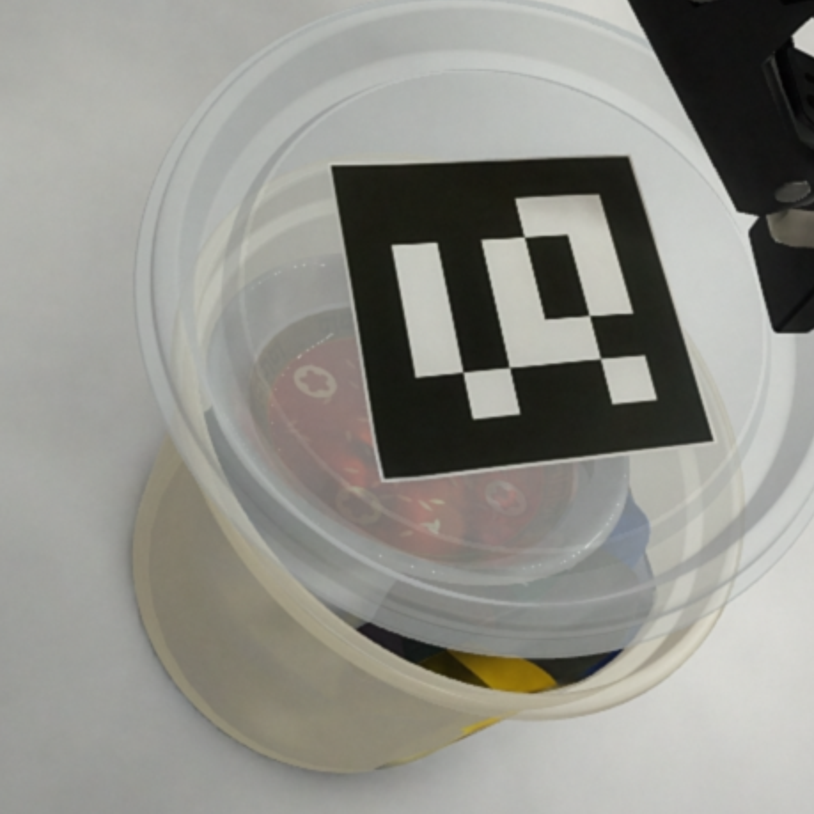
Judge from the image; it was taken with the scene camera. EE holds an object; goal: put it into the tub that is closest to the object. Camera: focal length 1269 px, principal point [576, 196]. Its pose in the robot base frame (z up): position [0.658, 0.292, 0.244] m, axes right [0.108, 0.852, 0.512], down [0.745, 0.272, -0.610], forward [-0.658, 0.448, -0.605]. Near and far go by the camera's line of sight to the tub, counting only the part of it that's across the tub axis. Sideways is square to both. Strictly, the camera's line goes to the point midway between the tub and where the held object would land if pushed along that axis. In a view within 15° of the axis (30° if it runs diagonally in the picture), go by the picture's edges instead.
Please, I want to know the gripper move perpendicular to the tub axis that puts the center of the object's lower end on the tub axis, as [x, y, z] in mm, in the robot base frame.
[3.0, 8.7, 0.0]

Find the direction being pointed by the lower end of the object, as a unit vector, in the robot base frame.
[-0.17, 0.27, -0.95]

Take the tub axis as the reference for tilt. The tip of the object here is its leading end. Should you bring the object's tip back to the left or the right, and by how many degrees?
The left, 6°

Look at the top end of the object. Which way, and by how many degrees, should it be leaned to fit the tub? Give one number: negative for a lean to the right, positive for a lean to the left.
-6°

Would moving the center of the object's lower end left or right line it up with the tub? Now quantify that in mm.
Right, 8.7 mm

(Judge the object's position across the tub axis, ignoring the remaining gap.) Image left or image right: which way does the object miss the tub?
Image left

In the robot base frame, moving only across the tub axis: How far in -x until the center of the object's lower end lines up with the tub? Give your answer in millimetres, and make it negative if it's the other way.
-3.0

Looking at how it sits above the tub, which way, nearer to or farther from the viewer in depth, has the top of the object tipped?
Toward the viewer

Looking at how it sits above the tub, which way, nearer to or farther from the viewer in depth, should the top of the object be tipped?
Away from the viewer

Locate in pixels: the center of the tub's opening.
[491, 393]

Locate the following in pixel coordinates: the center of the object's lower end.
[511, 296]

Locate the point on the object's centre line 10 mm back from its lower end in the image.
[526, 268]

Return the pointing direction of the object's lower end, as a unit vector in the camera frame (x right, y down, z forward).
[-0.28, 0.52, 0.81]

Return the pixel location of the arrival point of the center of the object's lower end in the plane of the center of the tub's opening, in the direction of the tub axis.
[448, 369]

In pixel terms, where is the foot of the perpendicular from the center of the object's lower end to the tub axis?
[557, 321]

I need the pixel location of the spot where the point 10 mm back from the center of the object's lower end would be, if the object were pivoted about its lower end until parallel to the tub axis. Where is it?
[540, 261]
